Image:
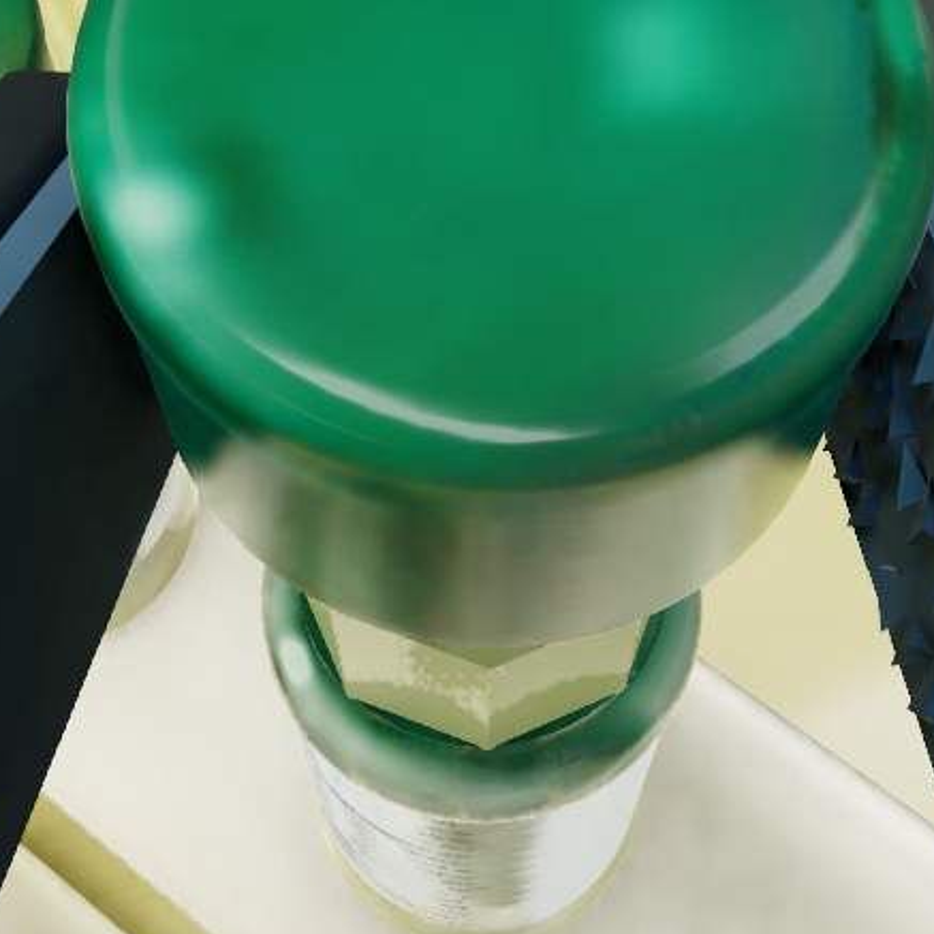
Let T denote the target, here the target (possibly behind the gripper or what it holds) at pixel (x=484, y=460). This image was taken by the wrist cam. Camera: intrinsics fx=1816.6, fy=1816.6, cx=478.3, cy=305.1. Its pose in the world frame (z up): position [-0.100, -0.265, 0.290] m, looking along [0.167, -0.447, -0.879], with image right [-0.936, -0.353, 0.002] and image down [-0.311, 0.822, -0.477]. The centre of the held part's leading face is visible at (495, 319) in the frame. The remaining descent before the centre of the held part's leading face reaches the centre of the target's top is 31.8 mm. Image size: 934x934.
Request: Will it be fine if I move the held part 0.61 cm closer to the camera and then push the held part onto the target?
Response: No. That move goes the wrong way. Shift the held part 0.61 cm farther from the camera. Then slide it straight on.
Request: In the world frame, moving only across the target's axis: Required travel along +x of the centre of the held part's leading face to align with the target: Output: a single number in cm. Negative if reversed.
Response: 0.26
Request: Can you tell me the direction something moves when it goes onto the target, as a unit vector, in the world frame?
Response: [0.00, 0.00, -1.00]
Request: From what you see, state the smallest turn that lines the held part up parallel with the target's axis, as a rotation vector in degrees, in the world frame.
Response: [1, 1, 0]
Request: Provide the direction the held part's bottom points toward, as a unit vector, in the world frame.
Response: [0.02, -0.02, -1.00]
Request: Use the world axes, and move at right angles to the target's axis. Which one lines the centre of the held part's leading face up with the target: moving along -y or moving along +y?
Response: -y
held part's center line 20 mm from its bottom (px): (504, 101)
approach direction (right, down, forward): [0.00, 0.48, 0.88]
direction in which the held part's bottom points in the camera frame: [-0.01, 0.45, 0.89]
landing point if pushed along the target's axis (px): (490, 545)
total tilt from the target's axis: 1.6°
